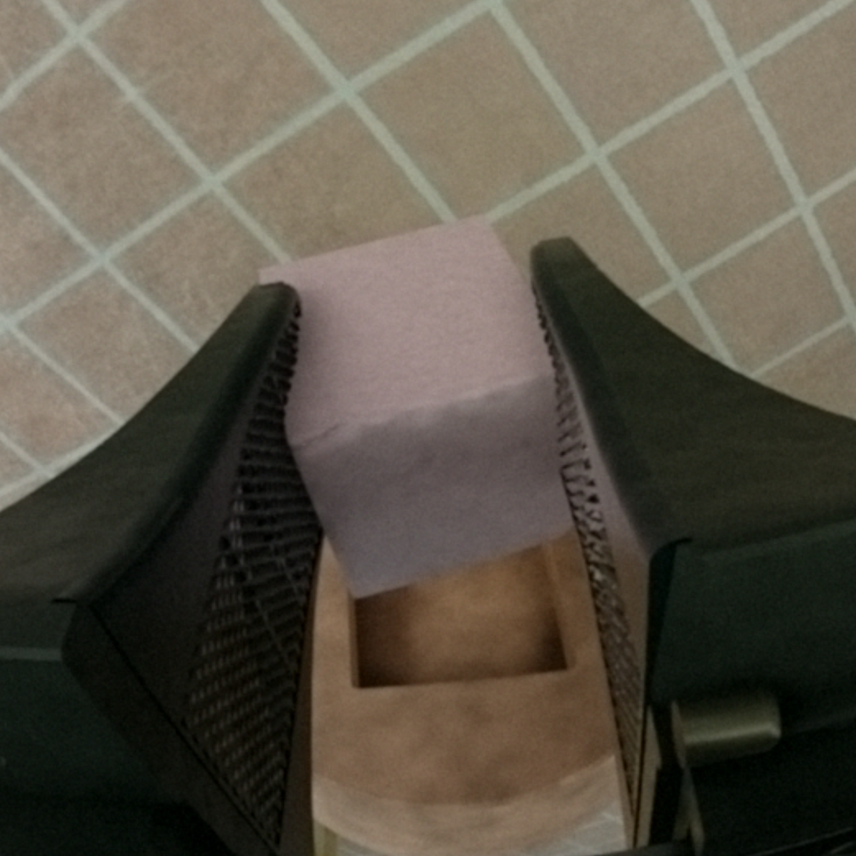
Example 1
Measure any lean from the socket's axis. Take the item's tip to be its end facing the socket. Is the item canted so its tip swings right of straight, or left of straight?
Right

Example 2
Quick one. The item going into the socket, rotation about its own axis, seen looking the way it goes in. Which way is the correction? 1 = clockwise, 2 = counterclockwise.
1

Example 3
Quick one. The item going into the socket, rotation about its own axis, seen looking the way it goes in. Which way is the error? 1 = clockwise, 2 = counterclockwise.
2

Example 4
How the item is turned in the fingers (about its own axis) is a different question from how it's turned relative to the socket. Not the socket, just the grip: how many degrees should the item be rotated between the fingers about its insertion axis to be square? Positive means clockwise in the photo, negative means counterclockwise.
11°
